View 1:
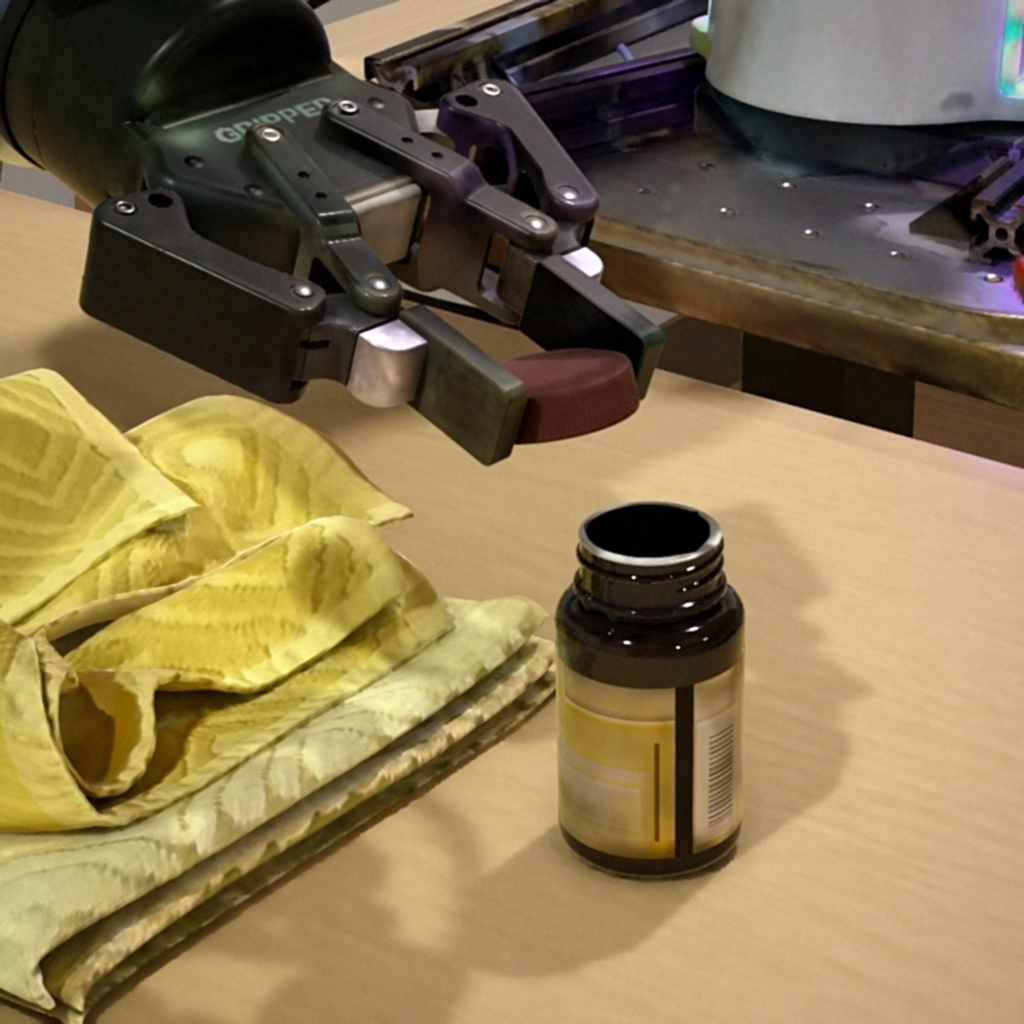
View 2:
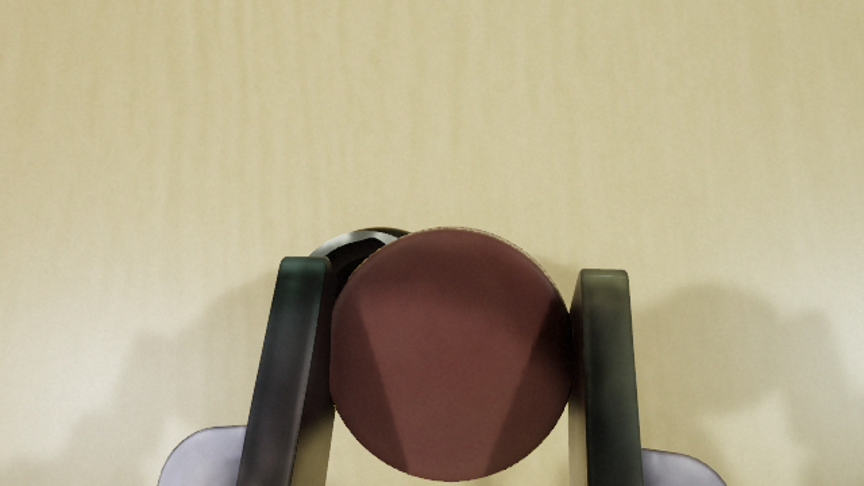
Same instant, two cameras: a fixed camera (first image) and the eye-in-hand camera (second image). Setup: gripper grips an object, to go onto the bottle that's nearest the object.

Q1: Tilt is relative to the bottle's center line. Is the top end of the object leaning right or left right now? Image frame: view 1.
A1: Left

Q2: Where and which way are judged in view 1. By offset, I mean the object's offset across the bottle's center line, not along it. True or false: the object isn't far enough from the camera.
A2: True

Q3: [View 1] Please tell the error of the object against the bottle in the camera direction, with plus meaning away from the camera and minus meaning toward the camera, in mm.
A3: -10 mm

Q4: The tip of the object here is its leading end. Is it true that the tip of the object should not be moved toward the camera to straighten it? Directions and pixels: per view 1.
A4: Yes

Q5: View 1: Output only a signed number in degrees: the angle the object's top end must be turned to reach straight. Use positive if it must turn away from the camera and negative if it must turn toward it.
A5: -7
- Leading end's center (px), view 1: x=552, y=416
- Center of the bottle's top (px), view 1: x=649, y=530
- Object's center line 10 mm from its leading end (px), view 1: x=545, y=376
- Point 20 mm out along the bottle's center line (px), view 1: x=649, y=455
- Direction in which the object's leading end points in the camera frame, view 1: [0.16, 0.94, 0.30]
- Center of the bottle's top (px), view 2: x=362, y=304
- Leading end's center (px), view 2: x=451, y=346
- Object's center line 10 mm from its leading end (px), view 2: x=447, y=355
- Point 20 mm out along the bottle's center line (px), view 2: x=343, y=293
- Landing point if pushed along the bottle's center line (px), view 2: x=460, y=354
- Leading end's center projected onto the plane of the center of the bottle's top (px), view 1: x=554, y=550
